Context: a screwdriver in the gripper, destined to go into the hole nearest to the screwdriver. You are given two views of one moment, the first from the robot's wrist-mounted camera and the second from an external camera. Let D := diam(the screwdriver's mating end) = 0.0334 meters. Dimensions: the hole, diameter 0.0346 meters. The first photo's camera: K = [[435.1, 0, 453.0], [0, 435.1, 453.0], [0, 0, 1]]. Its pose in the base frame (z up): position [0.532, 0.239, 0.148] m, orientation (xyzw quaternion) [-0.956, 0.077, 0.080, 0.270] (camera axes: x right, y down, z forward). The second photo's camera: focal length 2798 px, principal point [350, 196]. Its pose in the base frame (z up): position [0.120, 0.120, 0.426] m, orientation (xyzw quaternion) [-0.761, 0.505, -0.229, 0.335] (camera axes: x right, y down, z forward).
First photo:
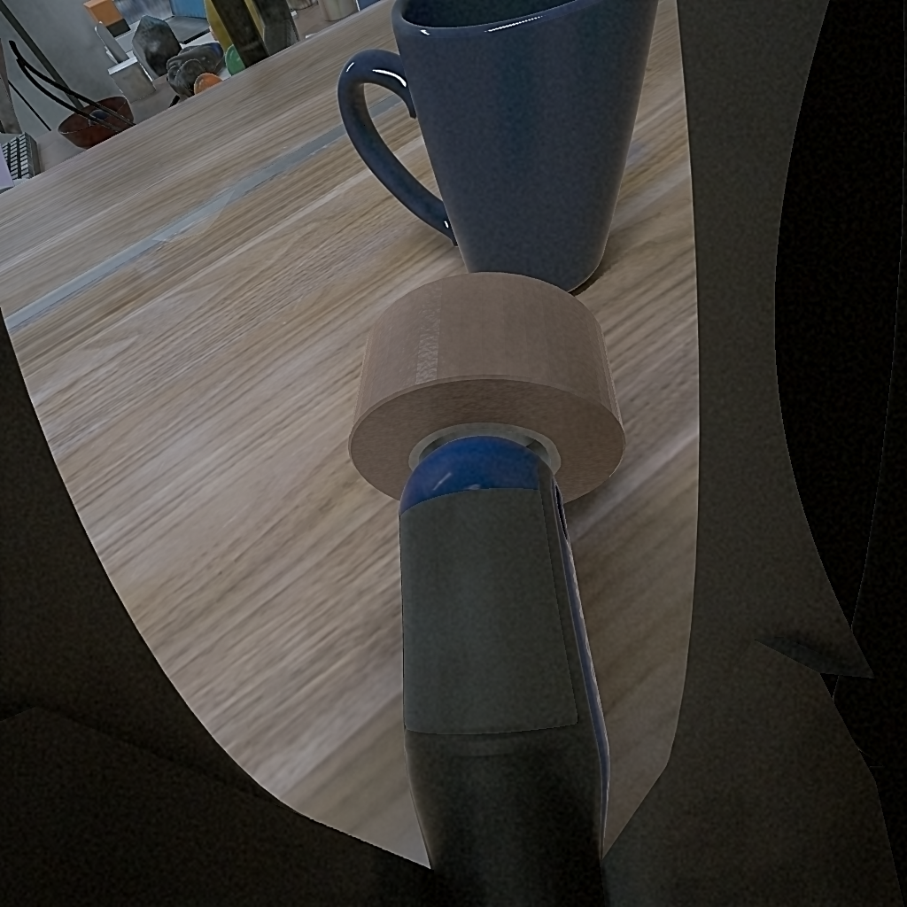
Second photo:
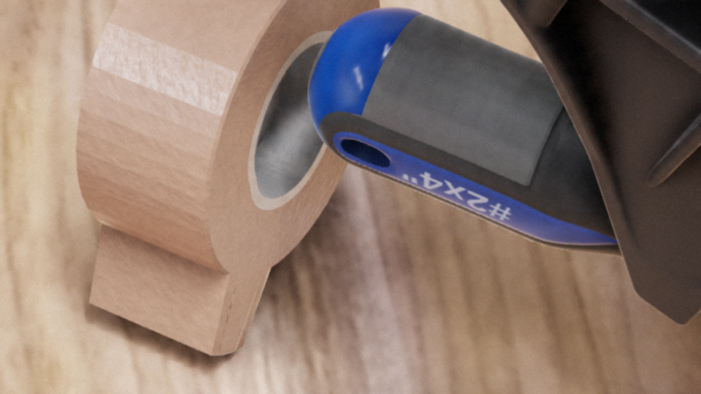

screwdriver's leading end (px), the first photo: [473, 447]
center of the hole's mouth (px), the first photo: [484, 465]
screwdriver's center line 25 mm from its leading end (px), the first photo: [485, 559]
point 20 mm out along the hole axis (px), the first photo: [484, 537]
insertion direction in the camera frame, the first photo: [0.03, -0.86, 0.51]
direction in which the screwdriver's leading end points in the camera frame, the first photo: [-0.07, -0.90, 0.42]
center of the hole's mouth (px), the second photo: [298, 120]
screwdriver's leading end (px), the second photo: [320, 61]
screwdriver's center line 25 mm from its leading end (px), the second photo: [431, 107]
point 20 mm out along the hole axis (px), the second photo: [381, 153]
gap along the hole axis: 5.3 mm
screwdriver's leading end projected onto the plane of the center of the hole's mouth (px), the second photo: [298, 53]
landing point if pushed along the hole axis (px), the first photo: [473, 427]
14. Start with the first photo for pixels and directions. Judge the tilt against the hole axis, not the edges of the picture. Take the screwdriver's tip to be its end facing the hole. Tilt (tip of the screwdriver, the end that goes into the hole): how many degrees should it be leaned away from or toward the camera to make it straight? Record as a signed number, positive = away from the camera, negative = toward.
6°
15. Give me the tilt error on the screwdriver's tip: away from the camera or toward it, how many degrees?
Toward the camera, 6°
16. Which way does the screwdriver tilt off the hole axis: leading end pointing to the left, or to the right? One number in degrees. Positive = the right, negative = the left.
-6
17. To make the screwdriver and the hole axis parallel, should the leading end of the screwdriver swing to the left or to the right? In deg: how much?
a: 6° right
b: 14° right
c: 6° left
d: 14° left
a
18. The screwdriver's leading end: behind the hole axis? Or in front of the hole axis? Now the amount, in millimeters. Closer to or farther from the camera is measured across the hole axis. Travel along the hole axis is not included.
17.8 mm in front
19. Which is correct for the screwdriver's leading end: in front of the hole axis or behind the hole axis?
in front
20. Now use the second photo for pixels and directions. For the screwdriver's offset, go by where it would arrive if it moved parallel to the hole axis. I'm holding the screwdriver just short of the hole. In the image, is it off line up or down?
up
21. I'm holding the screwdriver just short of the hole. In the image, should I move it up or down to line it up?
down
